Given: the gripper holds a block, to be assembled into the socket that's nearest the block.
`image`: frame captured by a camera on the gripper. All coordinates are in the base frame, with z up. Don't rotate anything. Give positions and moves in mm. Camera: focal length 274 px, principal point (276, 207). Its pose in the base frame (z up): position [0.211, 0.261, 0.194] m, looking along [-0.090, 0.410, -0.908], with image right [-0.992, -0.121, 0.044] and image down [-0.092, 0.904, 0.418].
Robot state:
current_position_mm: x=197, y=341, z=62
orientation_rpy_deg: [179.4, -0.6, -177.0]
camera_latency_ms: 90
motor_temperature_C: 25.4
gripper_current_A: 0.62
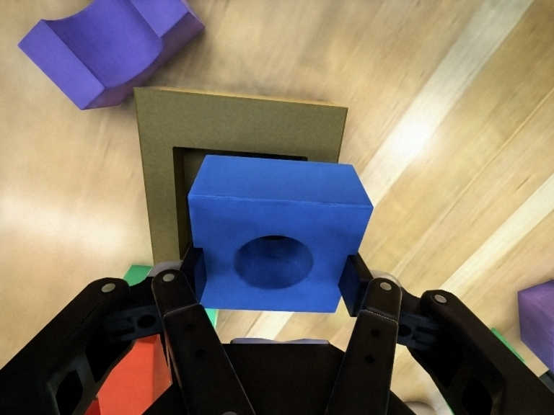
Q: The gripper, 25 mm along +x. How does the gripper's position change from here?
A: x=25, y=0, z=0
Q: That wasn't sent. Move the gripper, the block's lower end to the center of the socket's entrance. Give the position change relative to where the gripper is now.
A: x=21, y=4, z=-9
